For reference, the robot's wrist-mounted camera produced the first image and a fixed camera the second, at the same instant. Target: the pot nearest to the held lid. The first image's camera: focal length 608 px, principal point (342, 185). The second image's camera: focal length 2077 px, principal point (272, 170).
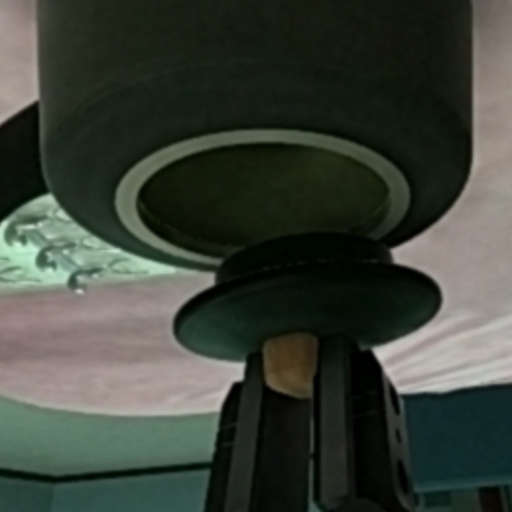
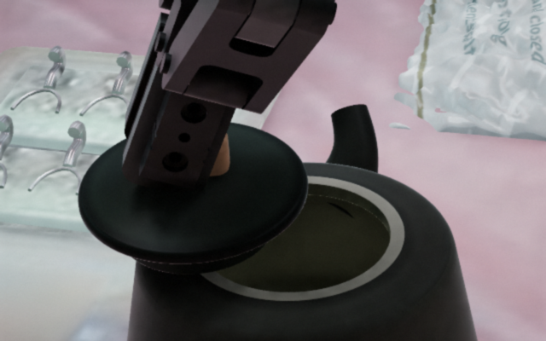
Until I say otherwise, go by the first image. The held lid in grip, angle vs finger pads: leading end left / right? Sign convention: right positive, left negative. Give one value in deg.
+1.0
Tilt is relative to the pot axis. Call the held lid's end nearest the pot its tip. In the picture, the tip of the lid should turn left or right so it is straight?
right
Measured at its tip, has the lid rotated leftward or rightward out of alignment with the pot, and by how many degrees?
Leftward, 3.2°
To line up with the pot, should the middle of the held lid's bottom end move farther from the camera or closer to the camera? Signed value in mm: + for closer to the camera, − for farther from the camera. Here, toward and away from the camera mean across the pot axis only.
+24.6
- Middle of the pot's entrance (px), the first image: (267, 213)
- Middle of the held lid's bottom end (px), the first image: (305, 271)
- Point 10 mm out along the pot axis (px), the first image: (268, 258)
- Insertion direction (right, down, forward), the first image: [-0.08, -0.87, 0.50]
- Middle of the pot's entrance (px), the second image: (294, 235)
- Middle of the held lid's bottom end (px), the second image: (196, 225)
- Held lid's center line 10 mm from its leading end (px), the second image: (193, 194)
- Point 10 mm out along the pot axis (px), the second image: (292, 203)
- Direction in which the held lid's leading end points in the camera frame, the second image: [0.06, 0.81, 0.58]
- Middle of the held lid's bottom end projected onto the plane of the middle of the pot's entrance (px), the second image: (197, 234)
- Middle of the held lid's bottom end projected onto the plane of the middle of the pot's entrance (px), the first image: (304, 259)
